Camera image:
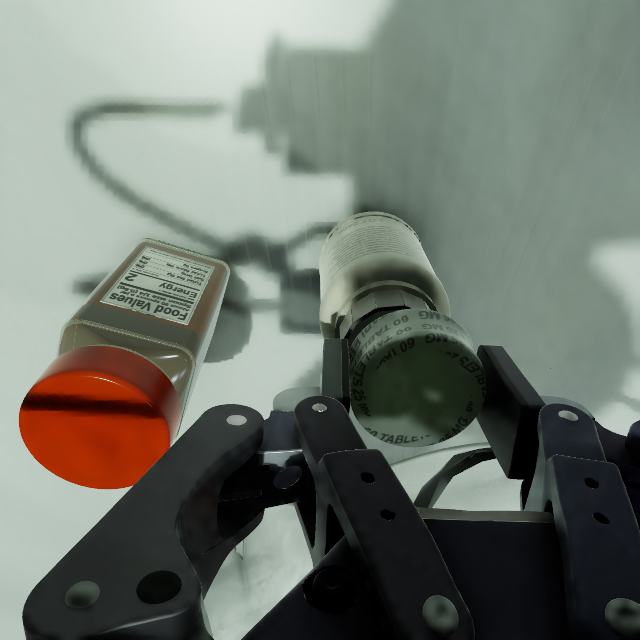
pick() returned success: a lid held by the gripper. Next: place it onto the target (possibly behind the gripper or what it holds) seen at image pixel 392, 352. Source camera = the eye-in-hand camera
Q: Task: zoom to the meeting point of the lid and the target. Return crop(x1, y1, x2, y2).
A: crop(270, 260, 490, 480)
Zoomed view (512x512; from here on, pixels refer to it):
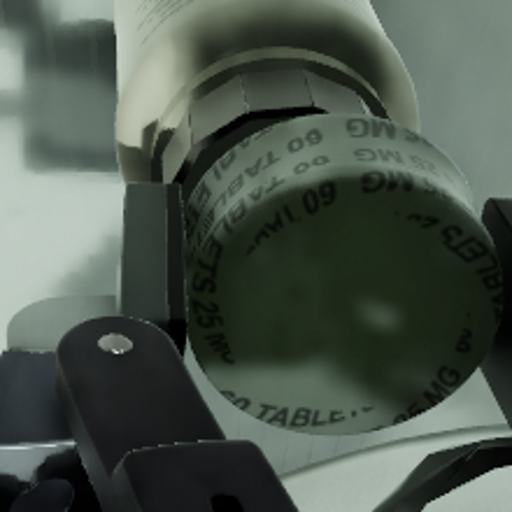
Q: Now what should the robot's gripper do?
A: Shift the lid 4 mm to the left. Then guide it straight on.
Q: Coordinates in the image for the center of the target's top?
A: [285, 214]
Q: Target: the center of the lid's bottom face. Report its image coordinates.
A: [327, 247]
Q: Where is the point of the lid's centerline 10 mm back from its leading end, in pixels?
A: [338, 291]
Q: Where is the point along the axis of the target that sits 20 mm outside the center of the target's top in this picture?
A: [304, 296]
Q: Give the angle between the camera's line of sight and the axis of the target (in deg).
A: 31
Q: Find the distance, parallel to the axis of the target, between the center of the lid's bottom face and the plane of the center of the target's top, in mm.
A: 10 mm
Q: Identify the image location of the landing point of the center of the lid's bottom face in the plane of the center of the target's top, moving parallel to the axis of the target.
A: [316, 208]
